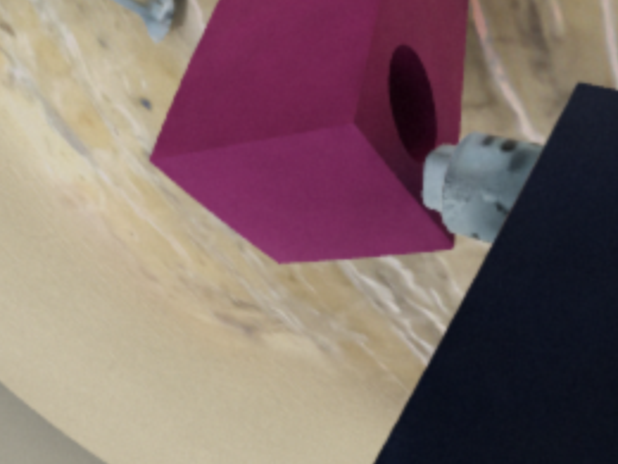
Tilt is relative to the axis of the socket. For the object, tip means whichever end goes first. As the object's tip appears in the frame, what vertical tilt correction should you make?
Tip tilted down
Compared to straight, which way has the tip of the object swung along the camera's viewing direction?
Away from the camera
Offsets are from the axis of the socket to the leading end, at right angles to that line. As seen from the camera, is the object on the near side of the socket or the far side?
near
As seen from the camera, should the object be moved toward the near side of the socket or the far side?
far
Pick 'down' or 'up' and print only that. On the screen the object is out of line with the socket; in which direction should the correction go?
up
